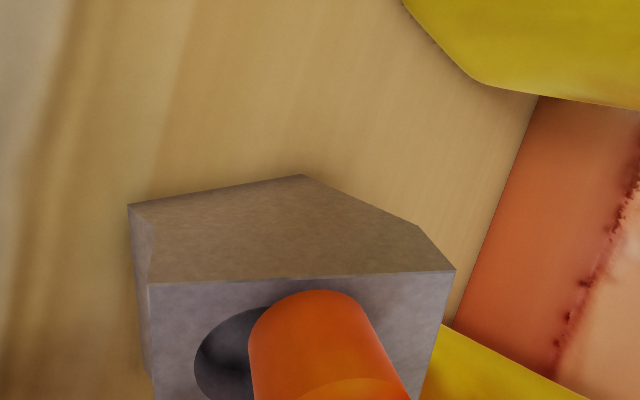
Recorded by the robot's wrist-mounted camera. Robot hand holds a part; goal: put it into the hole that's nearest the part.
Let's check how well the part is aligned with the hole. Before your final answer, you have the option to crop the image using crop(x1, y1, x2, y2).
crop(180, 10, 570, 400)
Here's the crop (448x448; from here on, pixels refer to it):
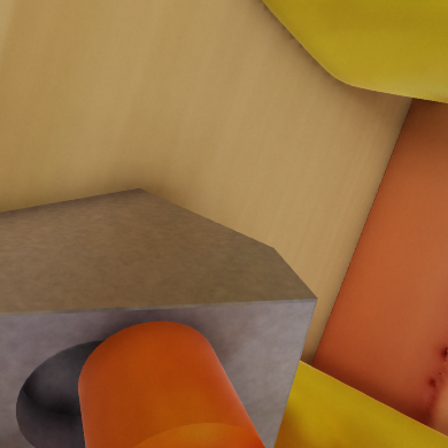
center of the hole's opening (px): [97, 404]
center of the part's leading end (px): [149, 378]
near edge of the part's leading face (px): [138, 323]
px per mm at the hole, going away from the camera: 3.1
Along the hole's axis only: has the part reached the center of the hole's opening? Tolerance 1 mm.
yes
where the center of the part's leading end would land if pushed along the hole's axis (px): [148, 377]
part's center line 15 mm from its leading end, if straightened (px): [164, 429]
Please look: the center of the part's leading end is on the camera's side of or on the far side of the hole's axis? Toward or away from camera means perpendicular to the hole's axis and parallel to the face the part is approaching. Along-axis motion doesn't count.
camera's side
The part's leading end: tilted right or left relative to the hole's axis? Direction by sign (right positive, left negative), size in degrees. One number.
0
